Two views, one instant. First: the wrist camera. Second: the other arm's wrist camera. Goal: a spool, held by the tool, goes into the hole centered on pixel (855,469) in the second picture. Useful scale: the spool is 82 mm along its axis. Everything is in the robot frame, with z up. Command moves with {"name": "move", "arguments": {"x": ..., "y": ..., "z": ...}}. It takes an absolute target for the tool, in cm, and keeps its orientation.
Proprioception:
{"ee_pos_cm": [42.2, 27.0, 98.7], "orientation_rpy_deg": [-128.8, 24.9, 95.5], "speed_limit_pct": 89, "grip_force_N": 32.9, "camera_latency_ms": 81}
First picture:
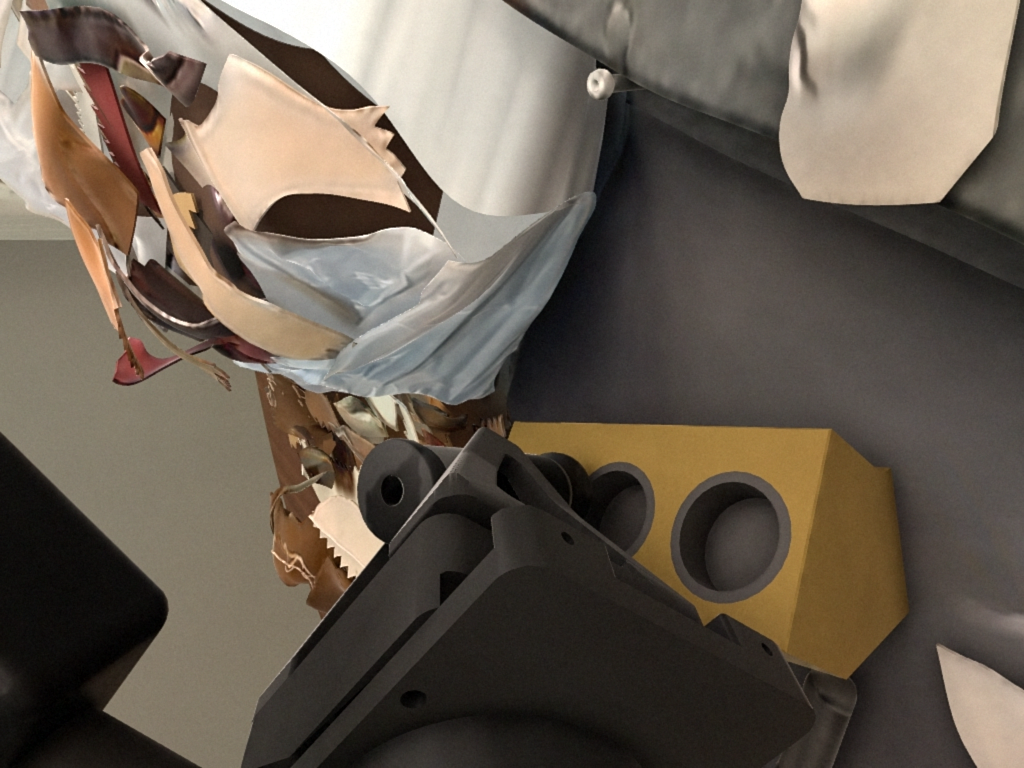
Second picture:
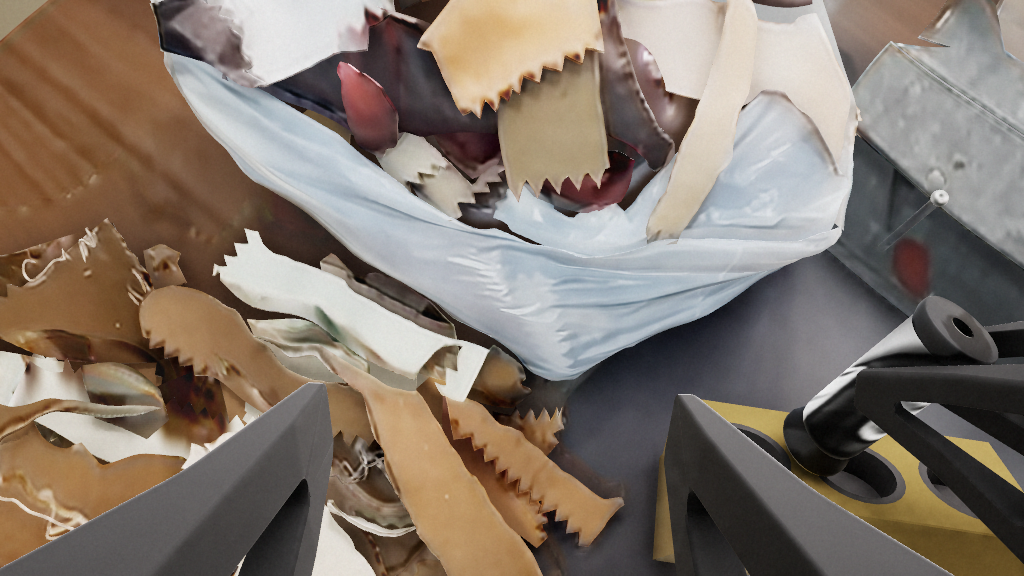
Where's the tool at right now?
[42.2, 27.0, 98.7]
